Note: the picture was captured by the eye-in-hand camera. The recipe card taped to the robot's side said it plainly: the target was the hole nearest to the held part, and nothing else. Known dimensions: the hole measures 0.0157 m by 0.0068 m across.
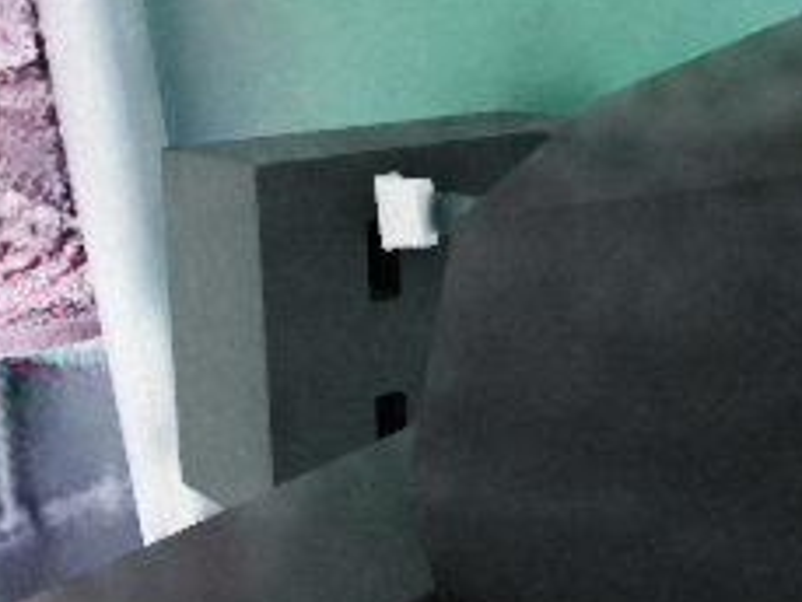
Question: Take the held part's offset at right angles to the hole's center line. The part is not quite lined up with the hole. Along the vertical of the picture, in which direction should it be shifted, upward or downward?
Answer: Downward
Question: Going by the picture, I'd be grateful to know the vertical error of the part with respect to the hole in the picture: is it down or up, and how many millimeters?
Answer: Up, 8 mm
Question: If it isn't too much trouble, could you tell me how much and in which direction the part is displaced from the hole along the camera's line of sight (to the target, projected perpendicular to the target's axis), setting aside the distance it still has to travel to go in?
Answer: 7 mm toward the camera
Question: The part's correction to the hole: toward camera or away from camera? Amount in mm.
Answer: Away from camera, 7 mm.
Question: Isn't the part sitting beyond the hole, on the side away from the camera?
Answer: No
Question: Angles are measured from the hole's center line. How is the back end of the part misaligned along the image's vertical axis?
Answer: Tilted up
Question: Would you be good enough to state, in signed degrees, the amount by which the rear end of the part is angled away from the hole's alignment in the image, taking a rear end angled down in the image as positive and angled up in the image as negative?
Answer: -9.6°
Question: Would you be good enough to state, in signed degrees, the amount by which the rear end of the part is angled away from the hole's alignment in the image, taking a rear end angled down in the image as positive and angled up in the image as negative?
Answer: -9.6°
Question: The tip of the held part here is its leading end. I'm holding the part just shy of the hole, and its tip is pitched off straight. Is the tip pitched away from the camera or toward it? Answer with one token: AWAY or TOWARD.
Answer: AWAY
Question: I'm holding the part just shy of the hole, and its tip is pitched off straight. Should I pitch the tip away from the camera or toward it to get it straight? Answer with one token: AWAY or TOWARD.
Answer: TOWARD
